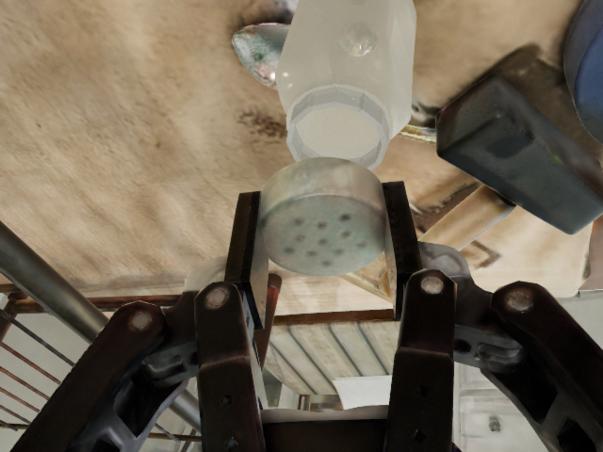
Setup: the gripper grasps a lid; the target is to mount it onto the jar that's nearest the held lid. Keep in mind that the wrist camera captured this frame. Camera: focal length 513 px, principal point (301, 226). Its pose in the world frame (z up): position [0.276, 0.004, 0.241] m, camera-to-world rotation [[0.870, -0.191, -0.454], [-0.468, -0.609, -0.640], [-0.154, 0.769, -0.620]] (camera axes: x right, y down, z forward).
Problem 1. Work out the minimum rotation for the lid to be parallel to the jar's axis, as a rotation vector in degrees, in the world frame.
[-1, -10, 0]
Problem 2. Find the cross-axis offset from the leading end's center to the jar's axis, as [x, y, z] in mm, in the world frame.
[3.5, 3.1, 0.0]
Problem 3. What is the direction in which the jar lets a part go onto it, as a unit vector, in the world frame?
[0.00, 0.00, -1.00]
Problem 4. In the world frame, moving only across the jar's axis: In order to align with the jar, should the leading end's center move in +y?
yes
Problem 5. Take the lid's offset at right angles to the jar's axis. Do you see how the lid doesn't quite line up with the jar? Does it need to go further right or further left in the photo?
It needs to go further right.
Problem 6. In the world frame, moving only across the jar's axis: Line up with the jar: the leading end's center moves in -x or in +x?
+x
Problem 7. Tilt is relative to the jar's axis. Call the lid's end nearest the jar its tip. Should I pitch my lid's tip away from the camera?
No.
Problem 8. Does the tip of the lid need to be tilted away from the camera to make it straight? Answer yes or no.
no
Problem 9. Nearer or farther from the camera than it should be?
farther
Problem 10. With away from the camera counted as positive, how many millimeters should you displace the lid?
-4.5 mm
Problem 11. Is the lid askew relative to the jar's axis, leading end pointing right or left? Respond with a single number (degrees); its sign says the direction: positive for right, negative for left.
-8.6
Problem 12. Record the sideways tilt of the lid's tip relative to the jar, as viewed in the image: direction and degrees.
Left, 8.6°
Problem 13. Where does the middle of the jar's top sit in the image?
(336, 144)
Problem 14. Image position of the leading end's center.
(322, 203)
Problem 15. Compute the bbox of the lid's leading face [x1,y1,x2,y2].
[259, 154, 385, 243]
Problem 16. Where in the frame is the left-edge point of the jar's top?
(285, 135)
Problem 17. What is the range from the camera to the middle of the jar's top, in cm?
18.0 cm
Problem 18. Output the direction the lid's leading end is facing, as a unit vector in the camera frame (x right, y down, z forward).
[0.00, -0.74, 0.68]
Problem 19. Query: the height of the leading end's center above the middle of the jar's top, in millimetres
24.0 mm
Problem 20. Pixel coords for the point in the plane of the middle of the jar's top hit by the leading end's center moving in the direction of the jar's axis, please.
(330, 152)
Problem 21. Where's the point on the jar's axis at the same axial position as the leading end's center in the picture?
(327, 194)
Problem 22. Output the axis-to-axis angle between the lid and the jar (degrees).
9.6°
